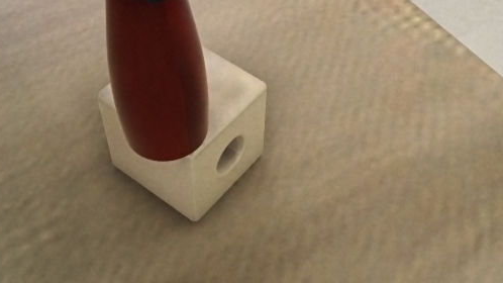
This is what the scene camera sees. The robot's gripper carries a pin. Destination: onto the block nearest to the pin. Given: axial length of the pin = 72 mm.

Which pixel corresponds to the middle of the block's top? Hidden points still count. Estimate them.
(183, 87)
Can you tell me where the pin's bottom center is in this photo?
(167, 130)
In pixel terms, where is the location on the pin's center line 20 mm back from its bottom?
(156, 64)
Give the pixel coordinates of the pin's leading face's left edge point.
(125, 134)
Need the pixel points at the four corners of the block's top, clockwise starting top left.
(93, 91), (177, 28), (269, 82), (190, 156)
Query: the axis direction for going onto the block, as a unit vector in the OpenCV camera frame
[-0.07, 0.66, 0.75]
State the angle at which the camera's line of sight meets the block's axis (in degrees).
43
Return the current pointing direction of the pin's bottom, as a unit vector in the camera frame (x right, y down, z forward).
[-0.02, 0.68, 0.73]
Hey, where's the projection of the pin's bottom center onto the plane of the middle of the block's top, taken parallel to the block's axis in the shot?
(167, 136)
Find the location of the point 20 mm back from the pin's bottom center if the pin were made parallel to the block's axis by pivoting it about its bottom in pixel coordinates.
(162, 66)
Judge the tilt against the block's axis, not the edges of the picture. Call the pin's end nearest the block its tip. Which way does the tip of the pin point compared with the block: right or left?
Right
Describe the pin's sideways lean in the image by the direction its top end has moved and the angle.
Left, 3°
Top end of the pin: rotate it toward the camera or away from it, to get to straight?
Toward
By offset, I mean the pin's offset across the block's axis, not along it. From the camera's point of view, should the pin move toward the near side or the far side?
Toward the far side.
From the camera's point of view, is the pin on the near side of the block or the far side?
The near side.
